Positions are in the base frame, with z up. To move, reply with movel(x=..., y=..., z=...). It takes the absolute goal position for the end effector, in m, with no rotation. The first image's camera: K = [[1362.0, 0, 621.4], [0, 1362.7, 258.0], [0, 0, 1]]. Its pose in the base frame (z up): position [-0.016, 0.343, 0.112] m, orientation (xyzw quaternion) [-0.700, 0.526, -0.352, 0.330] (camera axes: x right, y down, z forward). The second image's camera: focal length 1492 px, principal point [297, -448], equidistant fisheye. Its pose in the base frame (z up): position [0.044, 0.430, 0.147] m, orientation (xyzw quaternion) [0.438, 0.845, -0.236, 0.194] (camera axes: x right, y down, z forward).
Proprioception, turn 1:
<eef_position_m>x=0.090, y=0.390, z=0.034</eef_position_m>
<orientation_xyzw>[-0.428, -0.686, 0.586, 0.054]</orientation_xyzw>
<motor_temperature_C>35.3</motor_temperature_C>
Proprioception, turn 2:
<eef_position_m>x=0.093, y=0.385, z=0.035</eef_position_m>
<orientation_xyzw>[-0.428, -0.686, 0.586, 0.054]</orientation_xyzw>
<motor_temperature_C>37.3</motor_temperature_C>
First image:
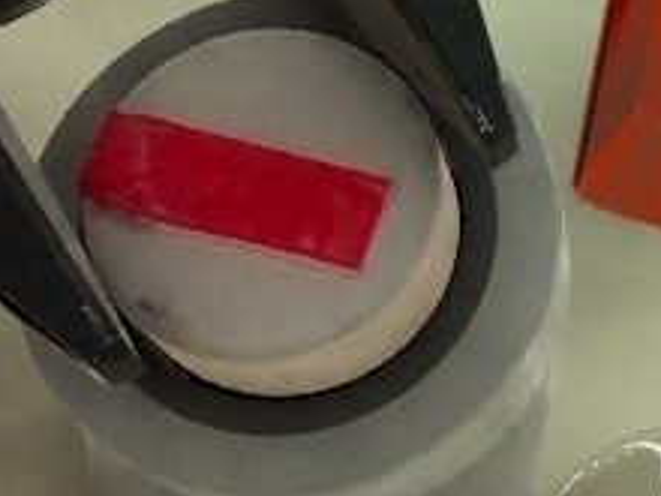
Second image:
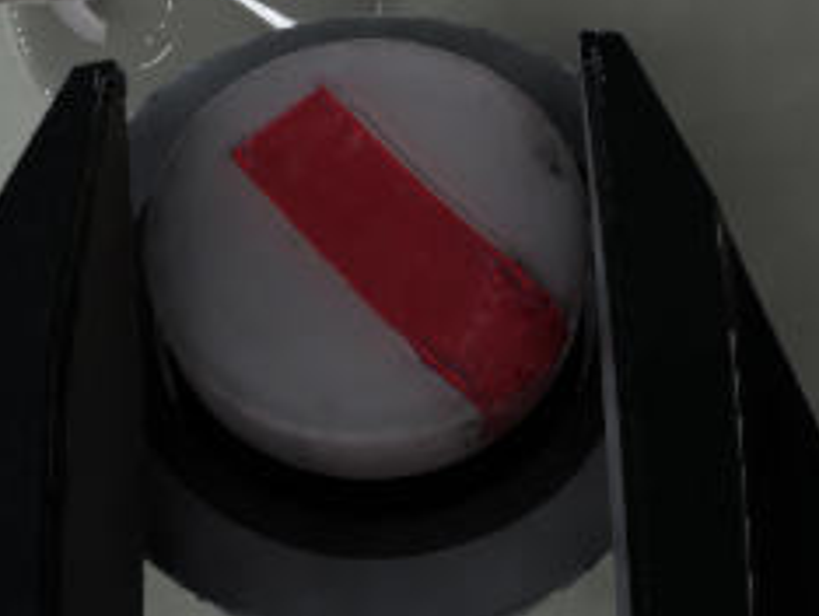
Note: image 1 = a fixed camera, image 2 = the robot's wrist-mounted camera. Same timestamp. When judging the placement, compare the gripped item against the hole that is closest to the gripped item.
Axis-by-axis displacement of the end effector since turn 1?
x=0.003, y=-0.005, z=0.001
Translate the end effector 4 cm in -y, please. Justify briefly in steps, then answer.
Now at x=0.093, y=0.385, z=0.035
Move by x=0.000, y=-0.040, z=0.000
x: 0.093 + 0.000 = 0.093
y: 0.385 - 0.040 = 0.345
z: 0.035 + 0.000 = 0.035
Final answer: movel(x=0.093, y=0.345, z=0.035)
